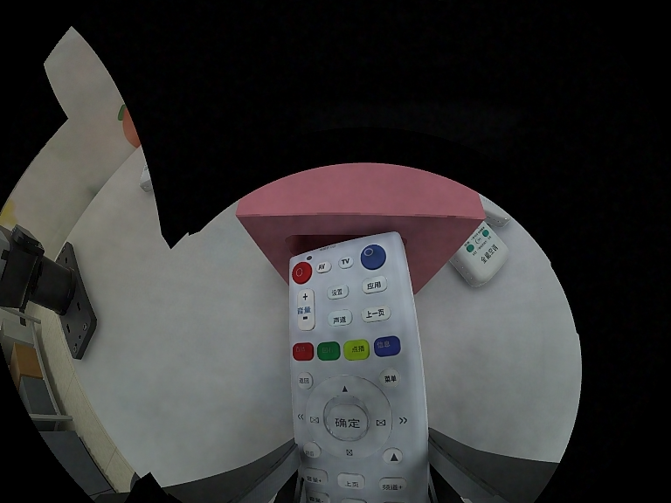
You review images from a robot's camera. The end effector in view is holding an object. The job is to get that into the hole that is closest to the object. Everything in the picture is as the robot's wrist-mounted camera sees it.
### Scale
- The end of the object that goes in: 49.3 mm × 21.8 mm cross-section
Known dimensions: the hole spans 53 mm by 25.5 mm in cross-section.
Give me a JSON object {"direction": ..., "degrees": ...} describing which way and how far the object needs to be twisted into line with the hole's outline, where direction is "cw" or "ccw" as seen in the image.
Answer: {"direction": "cw", "degrees": 21}
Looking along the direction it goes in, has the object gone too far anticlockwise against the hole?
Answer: Yes
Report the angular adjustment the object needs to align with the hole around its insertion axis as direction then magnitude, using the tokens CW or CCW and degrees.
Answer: CW 21
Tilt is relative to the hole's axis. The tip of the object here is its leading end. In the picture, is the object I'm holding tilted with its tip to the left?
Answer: Yes
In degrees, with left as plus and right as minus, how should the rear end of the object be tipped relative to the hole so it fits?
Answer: +6°
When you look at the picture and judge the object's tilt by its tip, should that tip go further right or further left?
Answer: The tip should go further right.
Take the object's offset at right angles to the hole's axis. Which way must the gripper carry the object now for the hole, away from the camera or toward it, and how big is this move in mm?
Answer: Away from the camera, 2.9 mm.
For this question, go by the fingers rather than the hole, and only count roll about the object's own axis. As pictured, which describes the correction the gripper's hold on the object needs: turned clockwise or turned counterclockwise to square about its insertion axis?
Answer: It needs to be turned clockwise.
